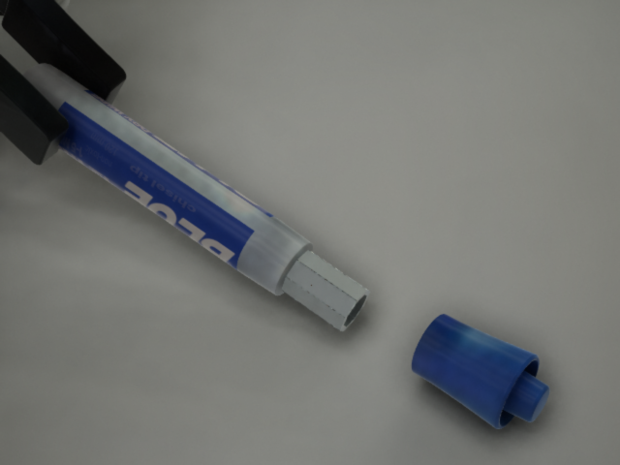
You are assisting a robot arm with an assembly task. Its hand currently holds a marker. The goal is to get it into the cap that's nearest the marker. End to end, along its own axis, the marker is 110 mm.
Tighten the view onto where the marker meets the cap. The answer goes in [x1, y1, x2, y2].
[150, 135, 480, 465]
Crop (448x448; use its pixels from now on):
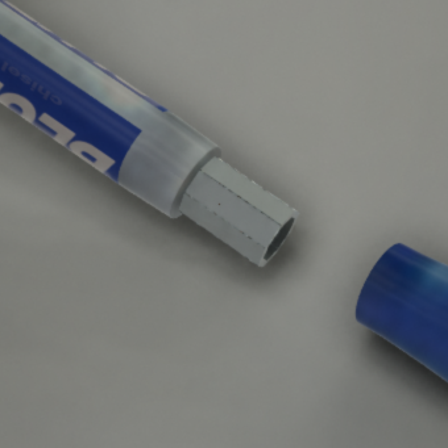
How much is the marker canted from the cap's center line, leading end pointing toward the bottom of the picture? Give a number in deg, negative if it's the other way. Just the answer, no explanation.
+5
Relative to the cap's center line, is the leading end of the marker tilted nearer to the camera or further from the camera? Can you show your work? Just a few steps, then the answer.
Leading end at [279, 239]
50 mm back along its center line: [67, 94]
If it were straight, that would be at [79, 126]
The difference has a component of 32.6 px nearer to the camera
At about 2.89 px/mm, that's 32.6 / 2.89 = 11.3 mm
Its rear end leans asin(11.3 / 50) = 13° that way, so its leading end points further from the camera
Final answer: Further
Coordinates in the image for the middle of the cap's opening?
[380, 283]
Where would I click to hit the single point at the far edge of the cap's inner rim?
[391, 289]
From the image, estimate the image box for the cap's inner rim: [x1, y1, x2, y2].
[357, 247, 403, 319]
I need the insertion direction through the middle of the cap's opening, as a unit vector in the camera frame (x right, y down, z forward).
[0.78, 0.41, -0.47]
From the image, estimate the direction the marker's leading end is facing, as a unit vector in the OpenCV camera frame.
[0.80, 0.54, -0.26]
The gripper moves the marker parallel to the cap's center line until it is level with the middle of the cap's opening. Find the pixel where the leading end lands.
[376, 293]
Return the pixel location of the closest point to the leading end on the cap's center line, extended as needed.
[283, 229]
